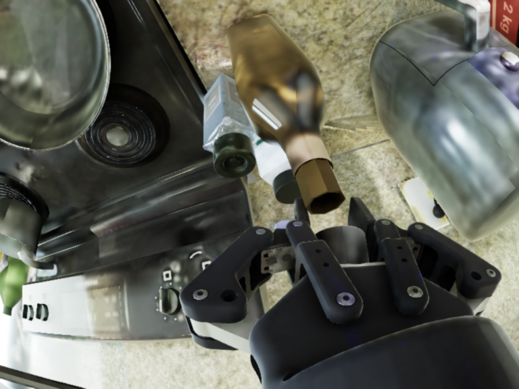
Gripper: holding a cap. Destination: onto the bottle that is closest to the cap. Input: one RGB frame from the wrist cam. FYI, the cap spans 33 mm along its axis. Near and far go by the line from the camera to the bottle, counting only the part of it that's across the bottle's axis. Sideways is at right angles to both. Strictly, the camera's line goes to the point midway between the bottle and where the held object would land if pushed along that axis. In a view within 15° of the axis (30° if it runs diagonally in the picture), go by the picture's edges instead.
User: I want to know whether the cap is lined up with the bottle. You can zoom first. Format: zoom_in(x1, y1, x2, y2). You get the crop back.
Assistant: zoom_in(260, 150, 390, 280)
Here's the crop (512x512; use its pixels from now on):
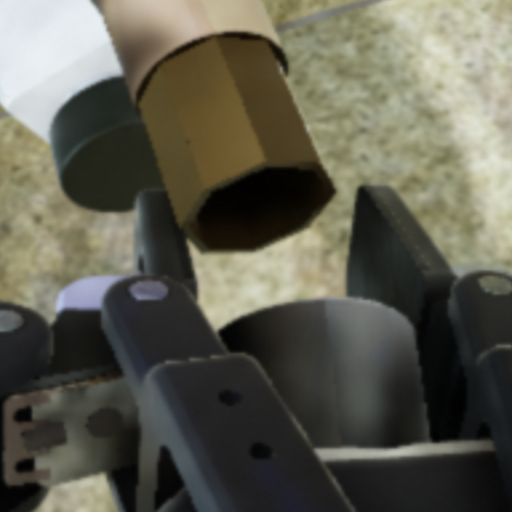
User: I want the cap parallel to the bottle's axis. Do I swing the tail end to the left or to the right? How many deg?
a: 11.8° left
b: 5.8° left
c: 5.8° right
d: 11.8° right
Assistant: d
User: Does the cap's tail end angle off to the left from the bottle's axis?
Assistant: yes
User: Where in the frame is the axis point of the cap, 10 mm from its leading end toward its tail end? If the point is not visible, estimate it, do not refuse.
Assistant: [313, 407]
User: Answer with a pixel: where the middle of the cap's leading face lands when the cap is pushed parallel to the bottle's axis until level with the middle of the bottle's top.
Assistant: [259, 210]
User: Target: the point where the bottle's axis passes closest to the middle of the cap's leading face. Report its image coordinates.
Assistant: [306, 341]
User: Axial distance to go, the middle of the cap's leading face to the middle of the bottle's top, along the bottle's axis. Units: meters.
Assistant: 0.023 m
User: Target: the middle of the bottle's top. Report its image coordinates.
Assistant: [259, 210]
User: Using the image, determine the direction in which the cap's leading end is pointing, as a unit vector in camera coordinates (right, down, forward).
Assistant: [0.04, -0.83, 0.56]
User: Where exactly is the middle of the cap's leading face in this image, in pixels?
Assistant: [306, 341]
